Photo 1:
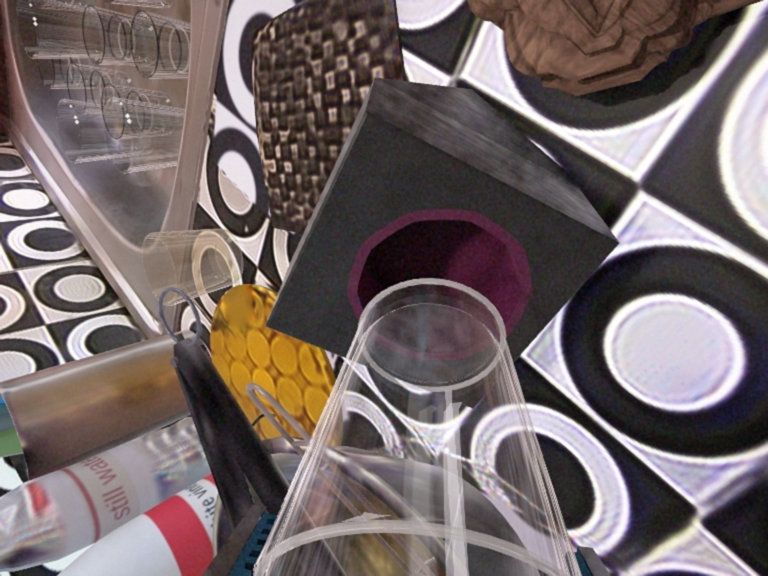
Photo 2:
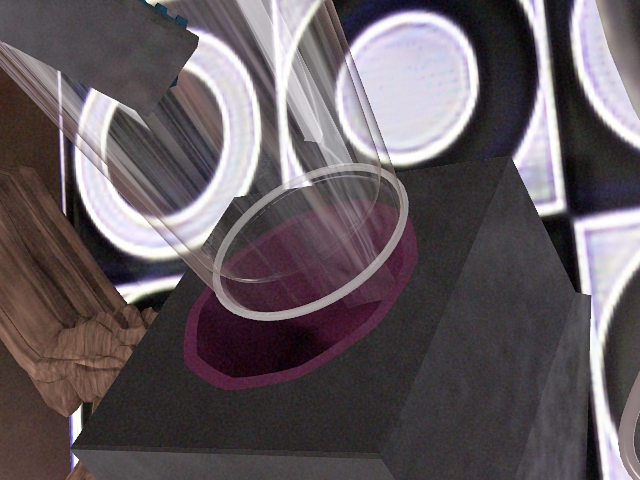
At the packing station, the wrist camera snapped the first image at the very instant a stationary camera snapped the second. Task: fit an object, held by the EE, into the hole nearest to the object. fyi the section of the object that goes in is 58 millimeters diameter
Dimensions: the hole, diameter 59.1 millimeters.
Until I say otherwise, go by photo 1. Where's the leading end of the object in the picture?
(430, 337)
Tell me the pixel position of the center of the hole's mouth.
(438, 292)
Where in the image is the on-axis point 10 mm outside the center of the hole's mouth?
(440, 308)
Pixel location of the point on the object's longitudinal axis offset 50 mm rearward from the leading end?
(424, 459)
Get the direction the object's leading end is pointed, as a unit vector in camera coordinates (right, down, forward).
[0.11, -0.58, 0.81]
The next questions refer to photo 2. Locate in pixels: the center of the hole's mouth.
(296, 288)
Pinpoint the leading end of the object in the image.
(309, 240)
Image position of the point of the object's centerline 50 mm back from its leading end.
(209, 77)
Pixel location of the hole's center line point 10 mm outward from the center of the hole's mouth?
(277, 259)
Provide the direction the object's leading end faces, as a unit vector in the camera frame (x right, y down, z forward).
[0.43, 0.70, 0.58]
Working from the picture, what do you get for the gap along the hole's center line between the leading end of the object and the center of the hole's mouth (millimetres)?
13 mm
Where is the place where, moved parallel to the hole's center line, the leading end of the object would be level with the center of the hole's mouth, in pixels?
(334, 279)
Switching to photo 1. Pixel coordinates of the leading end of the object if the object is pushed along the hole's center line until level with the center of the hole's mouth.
(429, 315)
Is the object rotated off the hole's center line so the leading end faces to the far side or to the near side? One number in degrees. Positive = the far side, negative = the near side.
-1
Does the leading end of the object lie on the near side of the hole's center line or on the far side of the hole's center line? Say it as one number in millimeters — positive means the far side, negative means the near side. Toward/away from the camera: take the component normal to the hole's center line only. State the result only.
10
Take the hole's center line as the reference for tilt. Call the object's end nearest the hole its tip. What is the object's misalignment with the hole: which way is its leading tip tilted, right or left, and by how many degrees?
Right, 4 degrees
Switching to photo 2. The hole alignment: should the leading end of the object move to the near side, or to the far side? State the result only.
Far side
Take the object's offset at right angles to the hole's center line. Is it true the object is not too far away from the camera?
Yes
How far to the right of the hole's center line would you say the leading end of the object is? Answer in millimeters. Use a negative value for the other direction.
9
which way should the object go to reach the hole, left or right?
left
